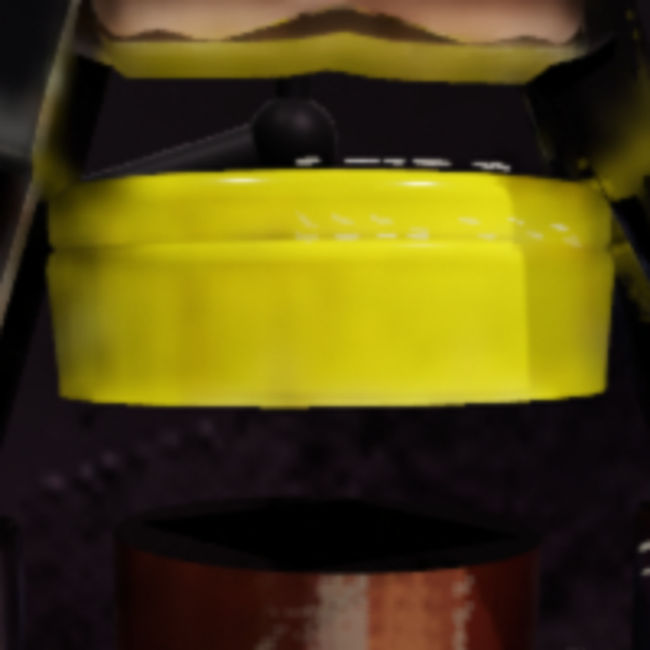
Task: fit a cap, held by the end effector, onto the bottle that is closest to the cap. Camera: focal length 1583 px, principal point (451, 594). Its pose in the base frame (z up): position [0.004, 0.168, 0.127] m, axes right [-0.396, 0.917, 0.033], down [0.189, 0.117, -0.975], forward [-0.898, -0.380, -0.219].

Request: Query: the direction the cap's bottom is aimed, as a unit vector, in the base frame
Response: [0.02, 0.05, -1.00]

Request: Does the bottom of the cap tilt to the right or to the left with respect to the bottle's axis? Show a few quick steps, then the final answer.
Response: Bottom at (336, 389)
10 mm back along its center line: (333, 250)
If it were straight, that would be at (338, 250)
The difference has a component of 4.9 px to the left
At about 13.88 px/mm, that's 4.9 / 13.88 = 0.4 mm
Its upper end leans asin(0.4 / 10) = 2° that way, so its bottom points to the right
=> right

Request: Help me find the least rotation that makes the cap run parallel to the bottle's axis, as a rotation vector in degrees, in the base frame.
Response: [-3, 1, 0]

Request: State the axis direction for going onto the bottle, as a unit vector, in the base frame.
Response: [0.00, 0.00, -1.00]

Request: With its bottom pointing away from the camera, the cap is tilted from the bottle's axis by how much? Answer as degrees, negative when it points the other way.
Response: -2

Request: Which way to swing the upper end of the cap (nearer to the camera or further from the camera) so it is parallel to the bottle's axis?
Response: nearer

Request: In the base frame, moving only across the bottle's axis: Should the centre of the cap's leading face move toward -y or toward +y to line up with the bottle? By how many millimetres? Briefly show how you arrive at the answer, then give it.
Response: Move to the right ≈ -0.3 mm, along [-0.46, 0.89, 0.00]
Move further from the camera ≈ 1.8 mm, along [-0.89, -0.46, 0.00]
y: -0.3 × 0.89 + 1.8 × -0.46 = -1.1 mm
=> -y, 1.1 mm
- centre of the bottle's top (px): (329, 529)
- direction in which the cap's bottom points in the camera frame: [0.01, 0.98, 0.18]
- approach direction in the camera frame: [-0.03, 0.98, 0.22]
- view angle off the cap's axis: 87°
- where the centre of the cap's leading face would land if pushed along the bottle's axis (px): (333, 534)
